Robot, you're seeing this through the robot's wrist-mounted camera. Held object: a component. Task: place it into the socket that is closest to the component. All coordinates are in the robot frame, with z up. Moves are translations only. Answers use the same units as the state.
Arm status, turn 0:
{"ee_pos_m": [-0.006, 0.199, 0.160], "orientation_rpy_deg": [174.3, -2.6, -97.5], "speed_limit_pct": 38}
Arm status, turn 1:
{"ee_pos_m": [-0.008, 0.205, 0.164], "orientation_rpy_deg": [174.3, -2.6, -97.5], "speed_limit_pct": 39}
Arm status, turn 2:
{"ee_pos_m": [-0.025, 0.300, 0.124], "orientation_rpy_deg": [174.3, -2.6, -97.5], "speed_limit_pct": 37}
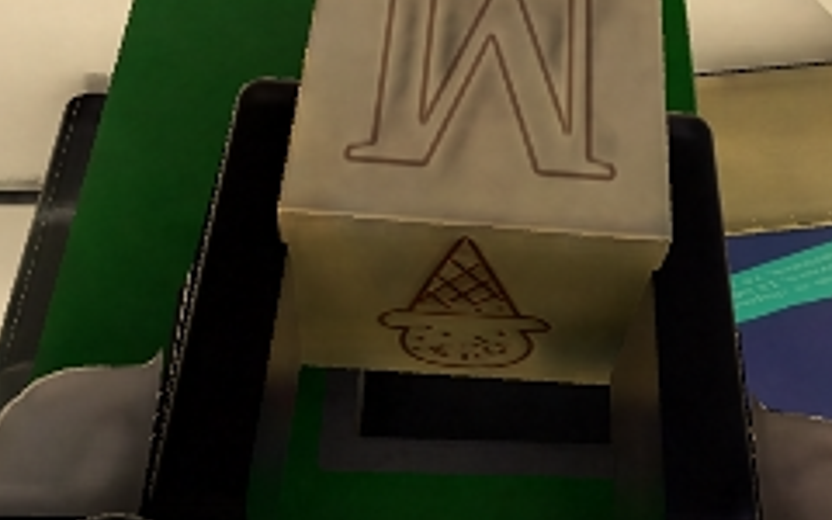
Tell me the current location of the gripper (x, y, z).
[-0.025, 0.300, 0.124]

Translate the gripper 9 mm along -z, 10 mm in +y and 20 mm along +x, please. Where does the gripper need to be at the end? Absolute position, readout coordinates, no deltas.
[-0.005, 0.310, 0.115]
